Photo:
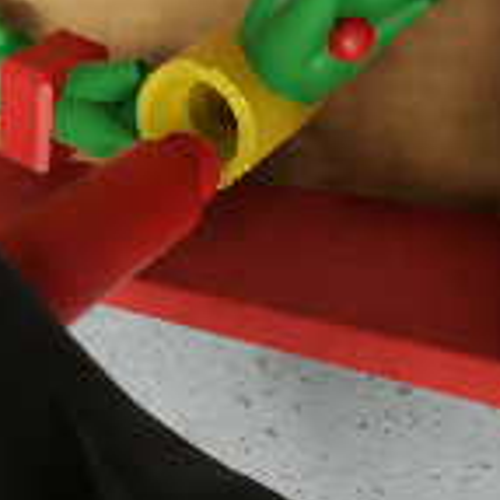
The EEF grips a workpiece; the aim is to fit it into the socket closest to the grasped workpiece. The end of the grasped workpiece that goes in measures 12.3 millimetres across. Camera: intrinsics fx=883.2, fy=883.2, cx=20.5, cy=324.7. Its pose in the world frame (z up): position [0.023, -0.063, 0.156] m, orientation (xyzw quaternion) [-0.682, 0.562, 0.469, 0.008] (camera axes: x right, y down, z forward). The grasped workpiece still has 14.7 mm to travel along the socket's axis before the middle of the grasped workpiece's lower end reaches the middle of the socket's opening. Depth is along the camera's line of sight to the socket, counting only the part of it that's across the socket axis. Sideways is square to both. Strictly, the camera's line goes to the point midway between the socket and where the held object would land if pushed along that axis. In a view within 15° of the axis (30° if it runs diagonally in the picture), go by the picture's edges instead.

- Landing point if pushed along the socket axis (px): (237, 128)
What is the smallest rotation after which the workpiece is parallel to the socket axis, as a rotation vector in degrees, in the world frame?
[-2, -3, 0]
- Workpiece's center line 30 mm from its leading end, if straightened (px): (75, 252)
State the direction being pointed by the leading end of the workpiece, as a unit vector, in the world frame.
[-0.06, 0.03, -1.00]
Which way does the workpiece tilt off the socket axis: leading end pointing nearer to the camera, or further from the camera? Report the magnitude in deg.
Further, 3.6 degrees
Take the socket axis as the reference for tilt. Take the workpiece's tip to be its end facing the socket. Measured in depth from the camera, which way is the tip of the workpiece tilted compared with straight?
Away from the camera
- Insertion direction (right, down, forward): [0.65, -0.52, 0.56]
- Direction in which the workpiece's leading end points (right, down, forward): [0.63, -0.48, 0.61]
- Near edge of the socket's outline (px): (227, 100)
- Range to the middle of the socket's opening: 16.2 cm
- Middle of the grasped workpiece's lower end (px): (190, 164)
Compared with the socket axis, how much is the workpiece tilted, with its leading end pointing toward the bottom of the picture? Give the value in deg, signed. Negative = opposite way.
+1.1
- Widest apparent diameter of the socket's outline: 105 px
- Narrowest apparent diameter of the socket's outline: 84 px
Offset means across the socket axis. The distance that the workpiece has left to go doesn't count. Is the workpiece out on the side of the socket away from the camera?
No
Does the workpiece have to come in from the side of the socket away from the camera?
No
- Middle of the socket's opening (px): (192, 127)
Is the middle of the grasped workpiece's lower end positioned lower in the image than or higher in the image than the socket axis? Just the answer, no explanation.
Lower
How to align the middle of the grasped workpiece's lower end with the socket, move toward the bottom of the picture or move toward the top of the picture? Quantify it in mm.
Up, 4.8 mm
